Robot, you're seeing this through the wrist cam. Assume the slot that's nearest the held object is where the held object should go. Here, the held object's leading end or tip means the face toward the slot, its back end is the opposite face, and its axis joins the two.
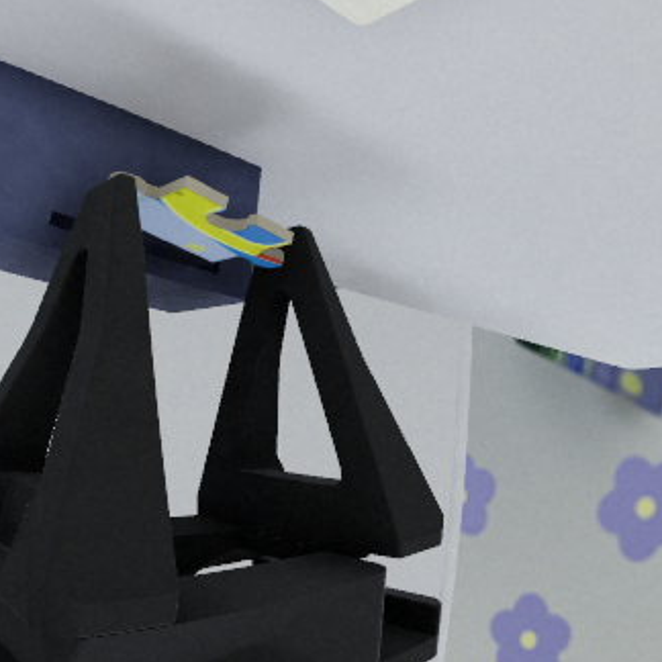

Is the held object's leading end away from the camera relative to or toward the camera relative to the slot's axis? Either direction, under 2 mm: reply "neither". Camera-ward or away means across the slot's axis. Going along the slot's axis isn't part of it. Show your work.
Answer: Leading end at (166, 235), slot at (140, 245)
Gap along the axis ≈ 6.5 mm
Pushed straight in, it lands at (152, 240)
Its miss has a component of 12.9 px away from the camera
Scale that way ≈ 3.44 px/mm
Offset = 12.9 / 3.44 = 3.8 mm
=> Away
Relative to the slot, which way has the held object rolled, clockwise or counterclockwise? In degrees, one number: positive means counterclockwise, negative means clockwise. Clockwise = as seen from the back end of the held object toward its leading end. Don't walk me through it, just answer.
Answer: -7
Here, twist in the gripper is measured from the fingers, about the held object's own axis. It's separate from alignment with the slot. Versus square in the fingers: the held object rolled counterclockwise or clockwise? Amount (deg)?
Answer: 11° clockwise
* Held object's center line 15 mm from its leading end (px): (203, 223)
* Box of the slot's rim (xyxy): [49, 210, 219, 274]
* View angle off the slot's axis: 32°
